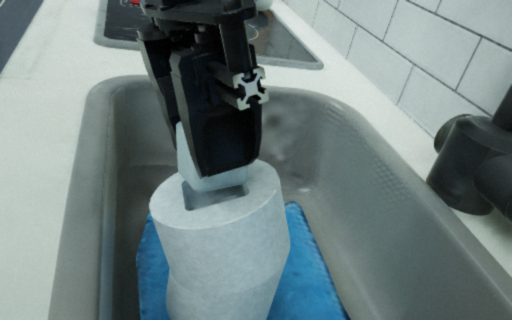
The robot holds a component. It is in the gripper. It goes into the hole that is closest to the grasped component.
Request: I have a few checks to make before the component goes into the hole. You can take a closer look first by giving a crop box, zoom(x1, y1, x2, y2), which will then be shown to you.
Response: zoom(150, 120, 300, 270)
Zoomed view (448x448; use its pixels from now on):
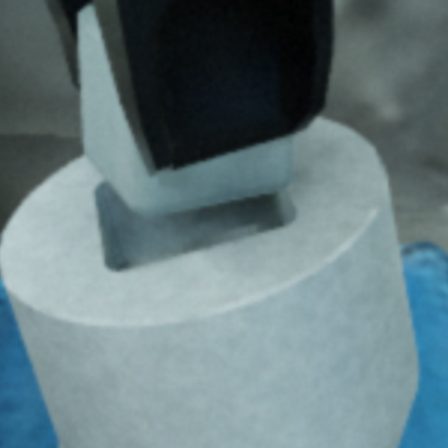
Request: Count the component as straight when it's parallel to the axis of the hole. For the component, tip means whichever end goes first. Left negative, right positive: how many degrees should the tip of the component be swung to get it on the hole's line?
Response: 12.2°
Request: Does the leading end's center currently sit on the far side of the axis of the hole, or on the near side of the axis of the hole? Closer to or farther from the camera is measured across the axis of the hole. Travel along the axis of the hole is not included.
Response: far side
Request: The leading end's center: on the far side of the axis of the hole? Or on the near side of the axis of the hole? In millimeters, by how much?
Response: far side, 3.6 mm
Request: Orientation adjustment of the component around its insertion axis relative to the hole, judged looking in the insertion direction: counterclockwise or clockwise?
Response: clockwise
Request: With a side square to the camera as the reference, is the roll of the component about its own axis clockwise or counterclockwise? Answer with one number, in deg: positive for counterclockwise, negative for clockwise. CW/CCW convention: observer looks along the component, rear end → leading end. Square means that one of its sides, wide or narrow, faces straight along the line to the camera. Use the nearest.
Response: 22.0
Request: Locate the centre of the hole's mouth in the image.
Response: (191, 201)
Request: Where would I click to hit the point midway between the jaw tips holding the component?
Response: (197, 114)
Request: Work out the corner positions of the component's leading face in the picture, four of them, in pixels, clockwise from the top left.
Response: (81, 157), (228, 131), (297, 192), (137, 224)
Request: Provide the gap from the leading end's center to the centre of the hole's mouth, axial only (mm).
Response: 2.6 mm
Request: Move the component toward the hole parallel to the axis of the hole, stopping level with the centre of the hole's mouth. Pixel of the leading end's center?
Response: (190, 189)
